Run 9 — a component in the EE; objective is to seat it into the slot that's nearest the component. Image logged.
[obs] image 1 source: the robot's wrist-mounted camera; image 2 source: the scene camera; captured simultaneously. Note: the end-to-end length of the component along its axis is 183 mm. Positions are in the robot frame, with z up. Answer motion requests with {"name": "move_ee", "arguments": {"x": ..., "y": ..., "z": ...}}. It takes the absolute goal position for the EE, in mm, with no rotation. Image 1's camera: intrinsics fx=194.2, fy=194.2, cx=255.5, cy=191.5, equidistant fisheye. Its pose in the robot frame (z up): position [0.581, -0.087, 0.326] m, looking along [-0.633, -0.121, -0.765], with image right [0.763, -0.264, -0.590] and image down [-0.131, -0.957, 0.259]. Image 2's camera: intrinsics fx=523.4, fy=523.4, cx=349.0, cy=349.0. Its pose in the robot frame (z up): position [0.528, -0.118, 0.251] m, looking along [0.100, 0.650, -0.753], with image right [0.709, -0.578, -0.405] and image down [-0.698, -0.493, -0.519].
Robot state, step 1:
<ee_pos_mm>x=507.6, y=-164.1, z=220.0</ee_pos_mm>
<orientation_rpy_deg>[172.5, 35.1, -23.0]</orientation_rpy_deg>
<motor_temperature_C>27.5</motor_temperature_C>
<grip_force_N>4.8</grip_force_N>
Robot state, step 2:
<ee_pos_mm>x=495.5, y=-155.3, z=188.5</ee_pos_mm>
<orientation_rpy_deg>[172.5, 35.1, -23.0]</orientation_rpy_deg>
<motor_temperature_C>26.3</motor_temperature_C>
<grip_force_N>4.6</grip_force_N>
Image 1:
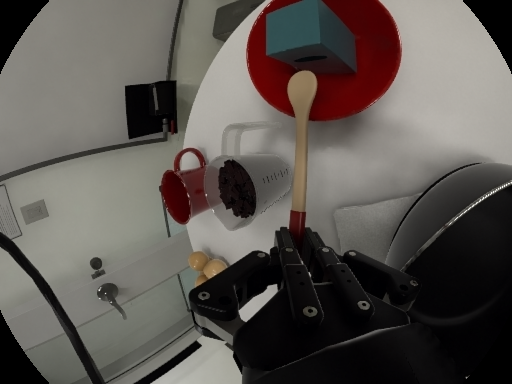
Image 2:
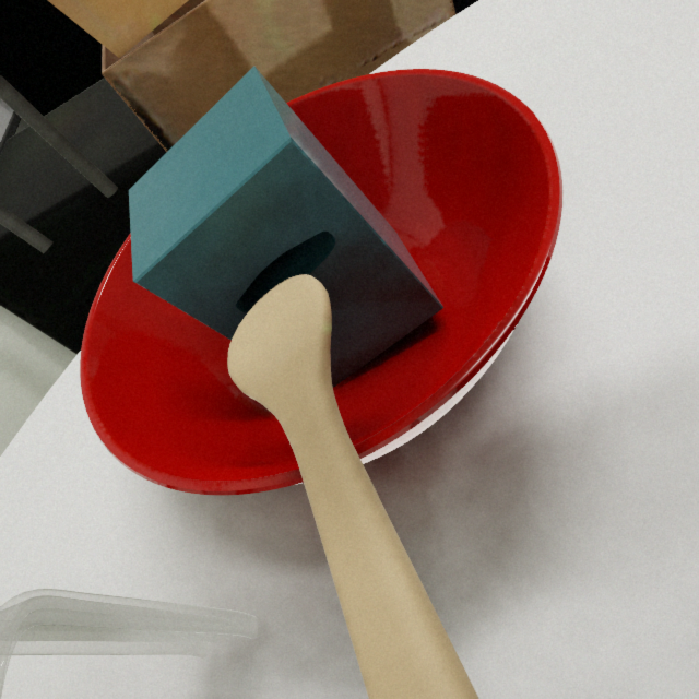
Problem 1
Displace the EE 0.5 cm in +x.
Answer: {"name": "move_ee", "arguments": {"x": 500.5, "y": -155.3, "z": 188.5}}
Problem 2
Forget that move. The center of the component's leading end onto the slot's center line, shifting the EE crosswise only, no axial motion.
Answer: {"name": "move_ee", "arguments": {"x": 500.2, "y": -157.0, "z": 180.6}}
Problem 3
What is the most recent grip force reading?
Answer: 4.6 N
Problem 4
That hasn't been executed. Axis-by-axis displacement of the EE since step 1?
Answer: x=-12.1, y=8.8, z=-31.5
